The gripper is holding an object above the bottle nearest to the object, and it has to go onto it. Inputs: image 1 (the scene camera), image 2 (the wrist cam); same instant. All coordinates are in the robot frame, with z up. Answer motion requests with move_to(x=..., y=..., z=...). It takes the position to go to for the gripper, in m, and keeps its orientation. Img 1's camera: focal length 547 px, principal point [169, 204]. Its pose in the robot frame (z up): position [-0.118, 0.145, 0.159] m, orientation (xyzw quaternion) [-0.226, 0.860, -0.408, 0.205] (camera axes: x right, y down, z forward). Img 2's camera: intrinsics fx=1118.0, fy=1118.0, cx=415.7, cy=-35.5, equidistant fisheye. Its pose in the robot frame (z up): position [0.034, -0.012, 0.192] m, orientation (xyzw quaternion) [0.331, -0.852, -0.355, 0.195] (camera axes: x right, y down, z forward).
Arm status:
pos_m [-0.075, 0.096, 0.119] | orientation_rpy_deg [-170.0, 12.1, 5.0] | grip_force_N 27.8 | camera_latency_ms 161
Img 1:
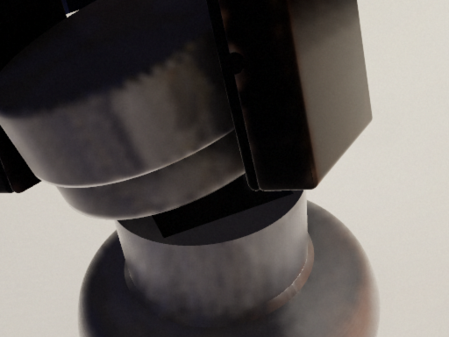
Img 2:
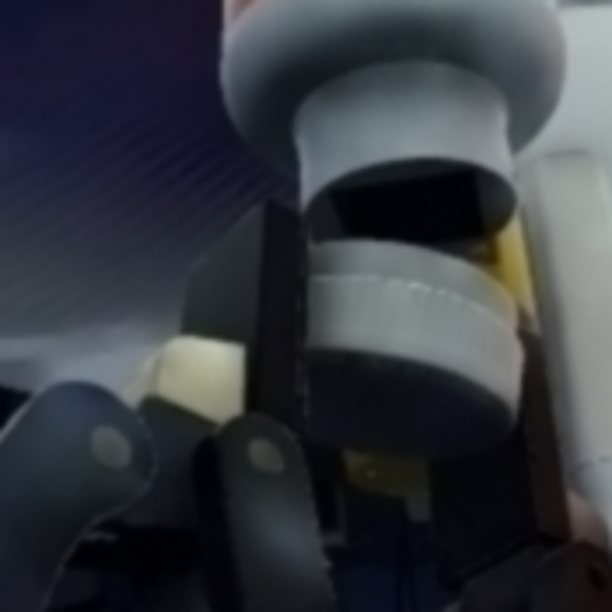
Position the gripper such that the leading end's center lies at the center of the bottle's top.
move_to(x=-0.074, y=0.090, z=0.107)
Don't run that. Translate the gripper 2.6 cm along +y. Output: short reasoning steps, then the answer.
Now at [-0.075, 0.096, 0.119]
Move by [0.000, 0.026, 0.000]
x: -0.075 + 0.000 = -0.075
y: 0.096 + 0.026 = 0.122
z: 0.119 + 0.000 = 0.119
Answer: move_to(x=-0.075, y=0.122, z=0.119)
